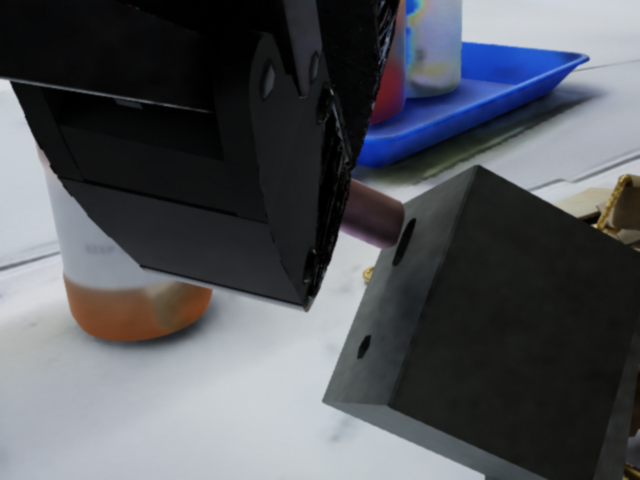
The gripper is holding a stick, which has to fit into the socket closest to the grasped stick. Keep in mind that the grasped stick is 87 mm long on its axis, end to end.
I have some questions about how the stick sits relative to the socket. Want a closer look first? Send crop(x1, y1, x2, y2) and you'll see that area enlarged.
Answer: crop(340, 170, 450, 280)
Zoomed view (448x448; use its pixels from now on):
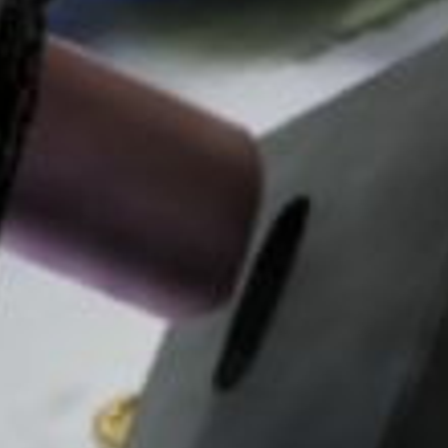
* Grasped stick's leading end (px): [236, 236]
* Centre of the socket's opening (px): [261, 294]
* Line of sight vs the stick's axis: 64°
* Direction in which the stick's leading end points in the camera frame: [0.86, 0.37, 0.35]
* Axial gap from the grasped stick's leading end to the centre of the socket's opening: 3.1 mm
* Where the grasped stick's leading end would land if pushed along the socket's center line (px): [282, 260]
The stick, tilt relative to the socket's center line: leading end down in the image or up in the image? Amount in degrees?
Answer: 3° up
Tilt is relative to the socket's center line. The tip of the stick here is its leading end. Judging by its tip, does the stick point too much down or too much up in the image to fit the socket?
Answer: up
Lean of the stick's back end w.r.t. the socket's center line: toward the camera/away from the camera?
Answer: Toward
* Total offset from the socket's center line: 2.4 mm
